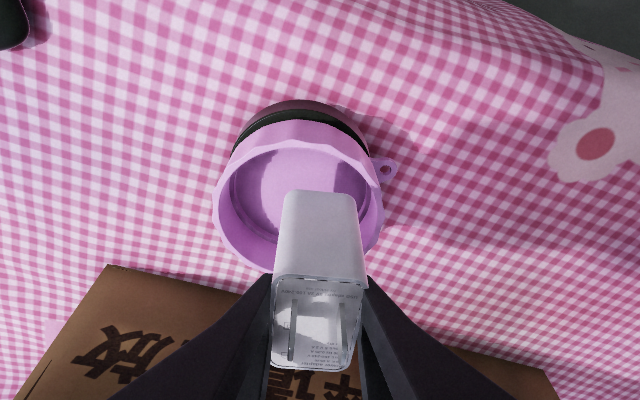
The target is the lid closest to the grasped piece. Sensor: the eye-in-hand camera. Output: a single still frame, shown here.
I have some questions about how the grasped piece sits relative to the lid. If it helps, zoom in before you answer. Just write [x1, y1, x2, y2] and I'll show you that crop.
[140, 20, 520, 400]
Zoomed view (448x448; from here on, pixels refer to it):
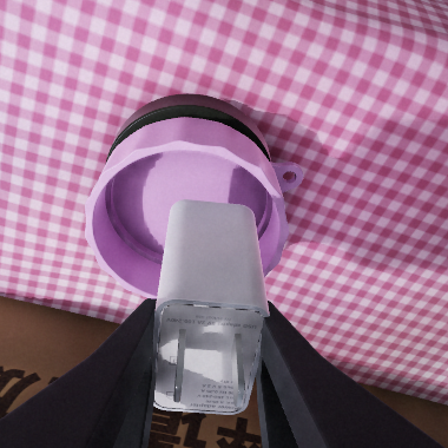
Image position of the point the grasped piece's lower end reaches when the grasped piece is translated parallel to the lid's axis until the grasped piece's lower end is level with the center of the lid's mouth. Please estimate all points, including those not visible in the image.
[207, 238]
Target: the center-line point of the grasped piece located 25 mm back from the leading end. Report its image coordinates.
[206, 307]
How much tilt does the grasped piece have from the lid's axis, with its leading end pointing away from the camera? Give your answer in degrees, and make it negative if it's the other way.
1
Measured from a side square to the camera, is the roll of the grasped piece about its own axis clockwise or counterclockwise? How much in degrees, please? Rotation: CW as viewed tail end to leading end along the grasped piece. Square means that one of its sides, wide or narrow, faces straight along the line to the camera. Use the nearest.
6° clockwise
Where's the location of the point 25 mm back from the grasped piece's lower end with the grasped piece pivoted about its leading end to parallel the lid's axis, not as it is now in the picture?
[205, 309]
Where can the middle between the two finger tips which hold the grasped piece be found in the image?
[207, 317]
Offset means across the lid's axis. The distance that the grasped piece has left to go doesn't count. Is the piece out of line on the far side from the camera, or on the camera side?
On the far side from the camera, 1.1 mm.
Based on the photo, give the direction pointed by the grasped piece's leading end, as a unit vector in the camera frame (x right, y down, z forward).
[0.00, -0.54, 0.84]
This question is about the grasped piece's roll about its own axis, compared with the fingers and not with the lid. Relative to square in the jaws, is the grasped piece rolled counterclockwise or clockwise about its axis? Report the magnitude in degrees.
6° clockwise
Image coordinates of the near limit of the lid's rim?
[190, 149]
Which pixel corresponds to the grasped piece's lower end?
[206, 252]
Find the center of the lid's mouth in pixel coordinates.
[186, 234]
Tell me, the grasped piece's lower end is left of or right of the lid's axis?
Right
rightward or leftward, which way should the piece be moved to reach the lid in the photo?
leftward
